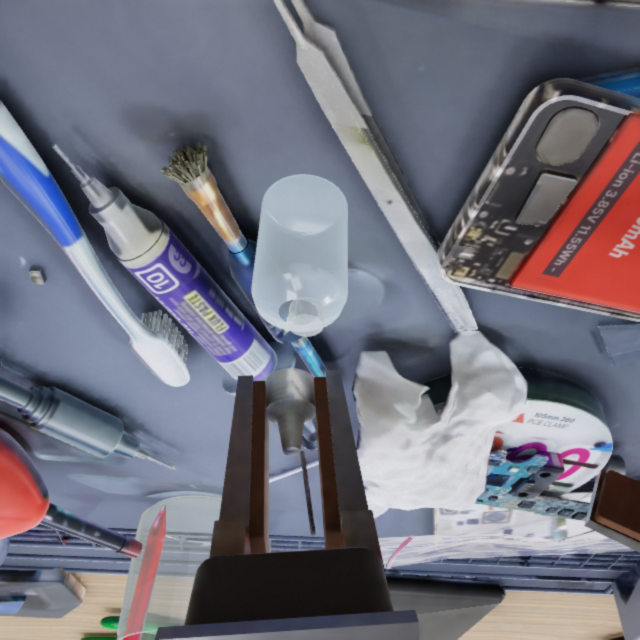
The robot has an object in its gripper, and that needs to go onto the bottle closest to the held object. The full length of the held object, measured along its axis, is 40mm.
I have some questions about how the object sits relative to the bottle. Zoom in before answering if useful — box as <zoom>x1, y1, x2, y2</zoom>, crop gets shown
<zoom>150, 300, 440, 590</zoom>
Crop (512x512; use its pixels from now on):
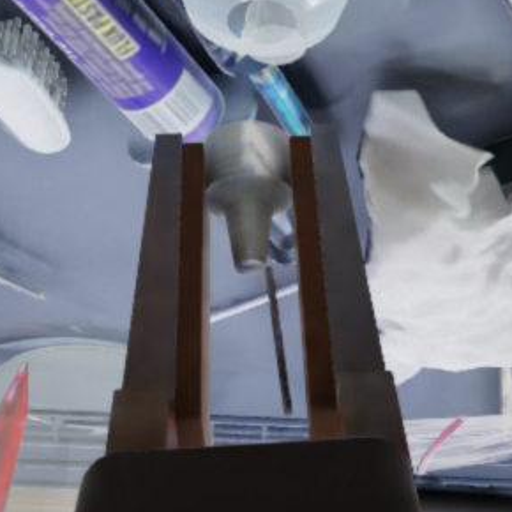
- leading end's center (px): (247, 146)
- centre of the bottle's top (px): (275, 45)
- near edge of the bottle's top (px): (276, 25)
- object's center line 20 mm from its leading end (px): (250, 268)
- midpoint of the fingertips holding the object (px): (248, 174)
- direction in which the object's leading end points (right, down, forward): [-0.04, -0.76, 0.64]
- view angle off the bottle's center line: 51°
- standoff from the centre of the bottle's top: 17.7 mm
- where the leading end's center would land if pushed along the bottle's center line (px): (252, 52)
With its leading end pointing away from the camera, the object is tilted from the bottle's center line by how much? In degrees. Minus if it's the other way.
0
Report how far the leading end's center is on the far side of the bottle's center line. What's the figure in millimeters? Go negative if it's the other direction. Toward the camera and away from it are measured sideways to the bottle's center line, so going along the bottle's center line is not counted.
1.9
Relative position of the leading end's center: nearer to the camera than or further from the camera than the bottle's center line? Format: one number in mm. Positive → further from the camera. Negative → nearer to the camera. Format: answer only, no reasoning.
1.9
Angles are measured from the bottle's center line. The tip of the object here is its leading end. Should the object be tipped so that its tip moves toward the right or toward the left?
Its tip should move toward the right.
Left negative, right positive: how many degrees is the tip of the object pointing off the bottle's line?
-3°
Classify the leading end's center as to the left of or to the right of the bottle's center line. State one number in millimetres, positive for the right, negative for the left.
-3.4
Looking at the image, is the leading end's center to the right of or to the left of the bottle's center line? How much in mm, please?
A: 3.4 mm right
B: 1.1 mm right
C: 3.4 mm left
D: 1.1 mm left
C
